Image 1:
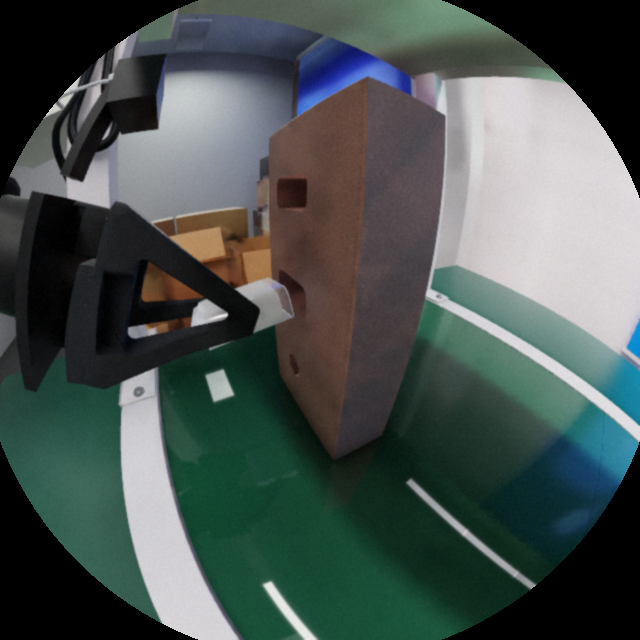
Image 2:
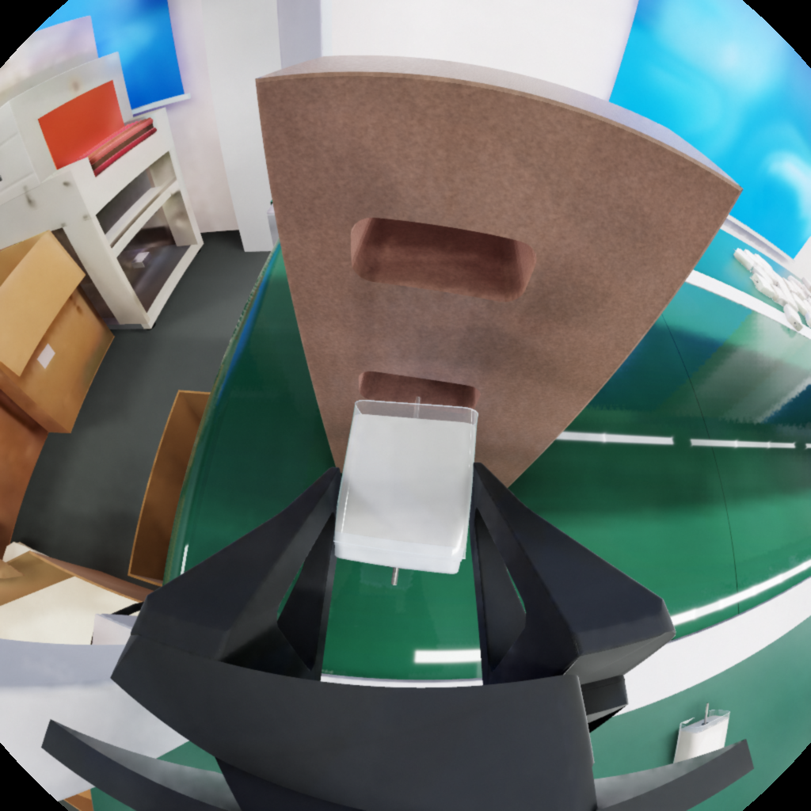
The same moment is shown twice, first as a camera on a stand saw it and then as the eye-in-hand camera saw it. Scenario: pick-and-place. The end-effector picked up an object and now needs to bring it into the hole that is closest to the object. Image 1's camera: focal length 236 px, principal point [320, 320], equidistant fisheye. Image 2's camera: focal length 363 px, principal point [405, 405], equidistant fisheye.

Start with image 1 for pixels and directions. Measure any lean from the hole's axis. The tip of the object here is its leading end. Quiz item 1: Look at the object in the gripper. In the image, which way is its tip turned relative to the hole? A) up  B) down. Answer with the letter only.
A

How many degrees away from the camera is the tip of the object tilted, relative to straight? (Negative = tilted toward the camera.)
-3°
